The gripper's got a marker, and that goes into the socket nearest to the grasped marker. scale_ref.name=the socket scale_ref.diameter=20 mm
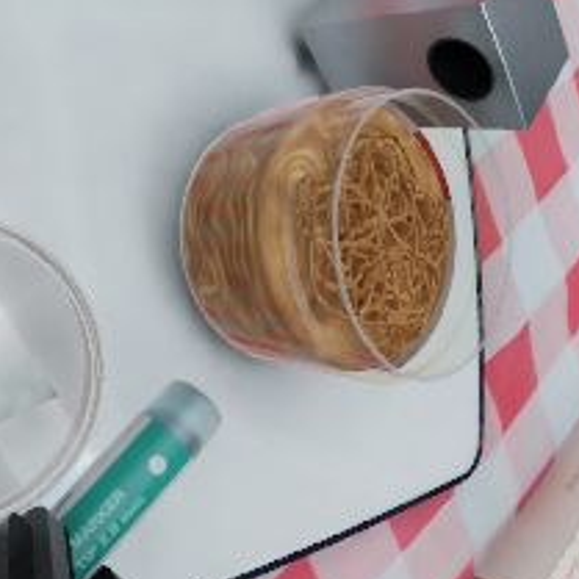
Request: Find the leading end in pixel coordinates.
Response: (198, 400)
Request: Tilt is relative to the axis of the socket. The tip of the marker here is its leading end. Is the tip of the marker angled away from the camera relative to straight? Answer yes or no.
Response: yes
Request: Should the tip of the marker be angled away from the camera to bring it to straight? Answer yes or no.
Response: no
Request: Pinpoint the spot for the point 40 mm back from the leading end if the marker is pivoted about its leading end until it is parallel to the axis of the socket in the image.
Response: (80, 535)
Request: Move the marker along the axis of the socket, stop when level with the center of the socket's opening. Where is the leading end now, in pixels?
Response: (449, 83)
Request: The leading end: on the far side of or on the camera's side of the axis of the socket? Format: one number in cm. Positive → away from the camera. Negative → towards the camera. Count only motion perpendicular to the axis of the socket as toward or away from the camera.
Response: +0.74
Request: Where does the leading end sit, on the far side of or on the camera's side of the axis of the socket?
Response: Far side
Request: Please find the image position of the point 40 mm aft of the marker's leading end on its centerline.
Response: (78, 533)
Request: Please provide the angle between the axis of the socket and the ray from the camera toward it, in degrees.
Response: 41°
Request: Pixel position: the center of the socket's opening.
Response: (460, 70)
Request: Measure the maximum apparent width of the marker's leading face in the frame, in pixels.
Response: 68 px
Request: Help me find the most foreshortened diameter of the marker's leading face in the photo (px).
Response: 21 px
